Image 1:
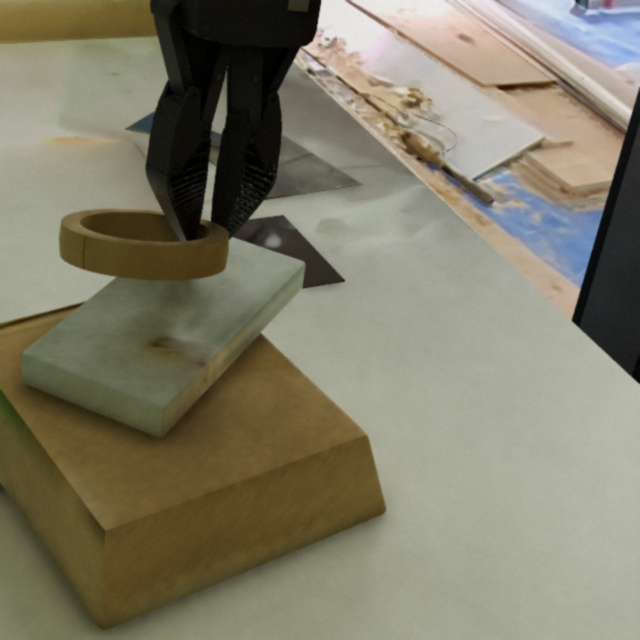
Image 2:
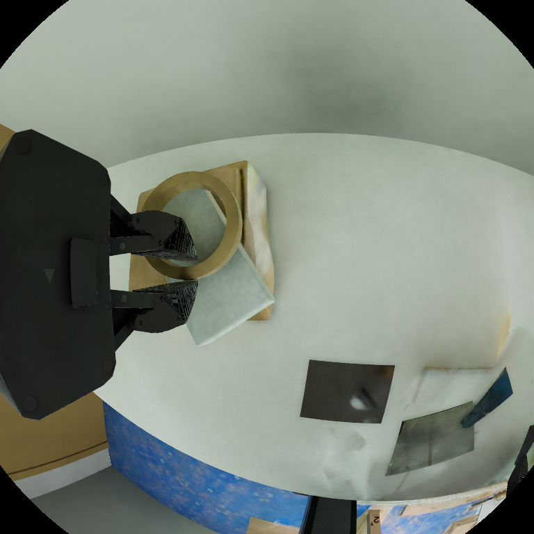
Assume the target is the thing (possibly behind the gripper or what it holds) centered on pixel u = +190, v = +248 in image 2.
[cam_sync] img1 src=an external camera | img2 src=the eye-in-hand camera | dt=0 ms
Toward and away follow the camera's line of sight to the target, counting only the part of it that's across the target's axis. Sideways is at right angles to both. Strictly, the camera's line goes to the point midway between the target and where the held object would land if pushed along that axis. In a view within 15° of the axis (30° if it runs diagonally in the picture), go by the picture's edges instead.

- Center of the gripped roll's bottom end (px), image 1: (143, 259)
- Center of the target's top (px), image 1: (175, 302)
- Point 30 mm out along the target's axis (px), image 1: (178, 259)
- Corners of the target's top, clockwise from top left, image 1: (20, 351), (185, 219), (306, 260), (163, 407)
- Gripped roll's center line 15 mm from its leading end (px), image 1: (145, 234)
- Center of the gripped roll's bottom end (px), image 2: (192, 227)
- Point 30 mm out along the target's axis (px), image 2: (172, 241)
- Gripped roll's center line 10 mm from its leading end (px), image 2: (188, 225)
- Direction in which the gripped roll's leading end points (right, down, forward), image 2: [0.04, 0.01, 1.00]
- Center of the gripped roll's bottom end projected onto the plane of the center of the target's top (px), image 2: (204, 234)
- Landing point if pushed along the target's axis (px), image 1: (142, 292)

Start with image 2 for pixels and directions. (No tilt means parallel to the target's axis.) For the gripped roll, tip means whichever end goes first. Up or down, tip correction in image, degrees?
Down 1.9°

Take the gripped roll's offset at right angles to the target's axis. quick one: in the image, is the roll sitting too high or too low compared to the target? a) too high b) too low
a

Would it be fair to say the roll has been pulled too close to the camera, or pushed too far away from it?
pulled

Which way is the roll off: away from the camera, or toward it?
toward

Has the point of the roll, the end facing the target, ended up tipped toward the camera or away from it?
Away from it

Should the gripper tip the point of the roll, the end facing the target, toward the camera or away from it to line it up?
Toward the camera

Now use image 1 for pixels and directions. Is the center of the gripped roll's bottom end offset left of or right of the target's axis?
Left
